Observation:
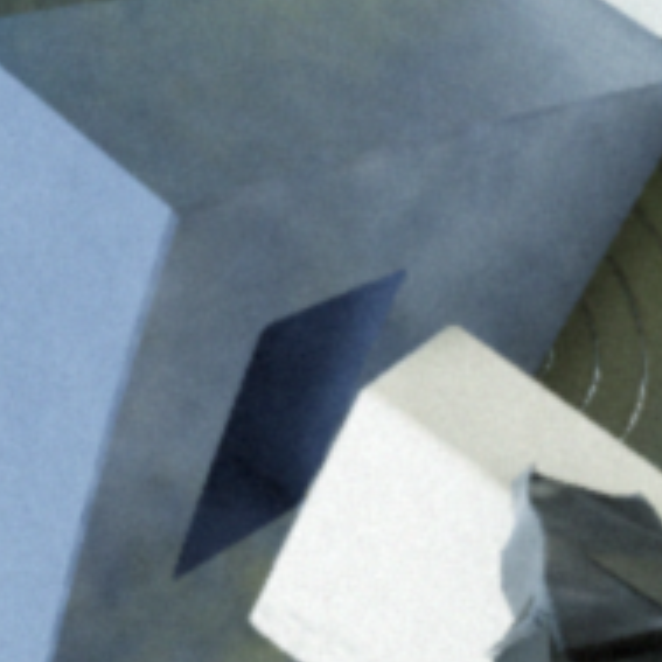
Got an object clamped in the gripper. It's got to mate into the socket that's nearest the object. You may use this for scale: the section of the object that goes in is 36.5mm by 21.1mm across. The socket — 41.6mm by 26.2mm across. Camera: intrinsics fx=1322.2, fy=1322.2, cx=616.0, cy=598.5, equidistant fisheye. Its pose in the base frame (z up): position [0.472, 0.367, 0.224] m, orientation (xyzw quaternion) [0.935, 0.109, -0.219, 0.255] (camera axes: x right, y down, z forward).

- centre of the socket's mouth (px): (284, 427)
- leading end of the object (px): (345, 473)
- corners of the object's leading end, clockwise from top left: (359, 387), (454, 318), (334, 540), (244, 624)
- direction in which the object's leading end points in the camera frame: [-0.81, -0.59, -0.02]
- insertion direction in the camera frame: [-0.76, -0.64, 0.10]
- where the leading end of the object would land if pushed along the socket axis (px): (263, 402)
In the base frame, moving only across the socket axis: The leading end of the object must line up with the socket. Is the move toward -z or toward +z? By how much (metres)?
-z, 0.0071 m
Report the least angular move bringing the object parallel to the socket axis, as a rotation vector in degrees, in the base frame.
[-3, -7, 1]
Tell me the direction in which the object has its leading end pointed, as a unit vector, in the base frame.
[-0.89, 0.44, 0.14]
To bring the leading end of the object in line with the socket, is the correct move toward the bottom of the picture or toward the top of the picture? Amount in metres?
down, 0.0006 m
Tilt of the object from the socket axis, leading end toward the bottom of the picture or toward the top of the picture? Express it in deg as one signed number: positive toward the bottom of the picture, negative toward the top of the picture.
+4
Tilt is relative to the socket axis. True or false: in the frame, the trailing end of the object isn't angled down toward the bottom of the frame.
True
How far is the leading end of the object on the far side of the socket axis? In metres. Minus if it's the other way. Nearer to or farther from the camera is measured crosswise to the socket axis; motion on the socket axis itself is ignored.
-0.0102
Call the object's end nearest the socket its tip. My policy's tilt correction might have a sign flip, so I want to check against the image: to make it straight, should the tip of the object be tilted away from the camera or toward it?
The tip should be tilted away from the camera.
